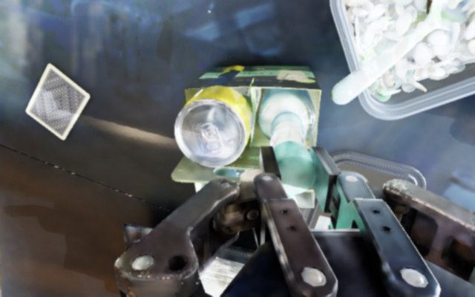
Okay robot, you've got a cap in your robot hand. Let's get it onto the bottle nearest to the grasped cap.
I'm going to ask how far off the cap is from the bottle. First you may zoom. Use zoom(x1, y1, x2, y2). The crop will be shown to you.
zoom(250, 110, 350, 210)
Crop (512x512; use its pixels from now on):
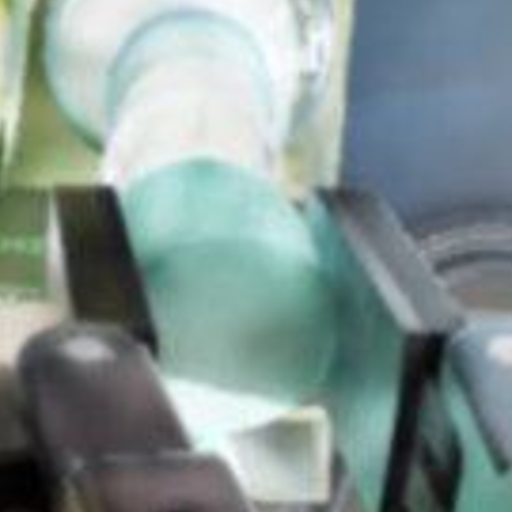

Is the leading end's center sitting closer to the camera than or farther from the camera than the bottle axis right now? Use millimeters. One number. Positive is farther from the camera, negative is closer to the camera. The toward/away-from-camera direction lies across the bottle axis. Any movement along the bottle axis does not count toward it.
-0.3

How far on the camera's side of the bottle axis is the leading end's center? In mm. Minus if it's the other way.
0.3

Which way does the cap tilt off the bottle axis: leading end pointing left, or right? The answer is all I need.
Left
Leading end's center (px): (195, 252)
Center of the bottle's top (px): (193, 216)
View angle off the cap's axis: 28°
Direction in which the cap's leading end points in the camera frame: [0.00, -0.42, 0.91]
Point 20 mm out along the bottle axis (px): (196, 291)
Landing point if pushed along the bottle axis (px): (193, 215)
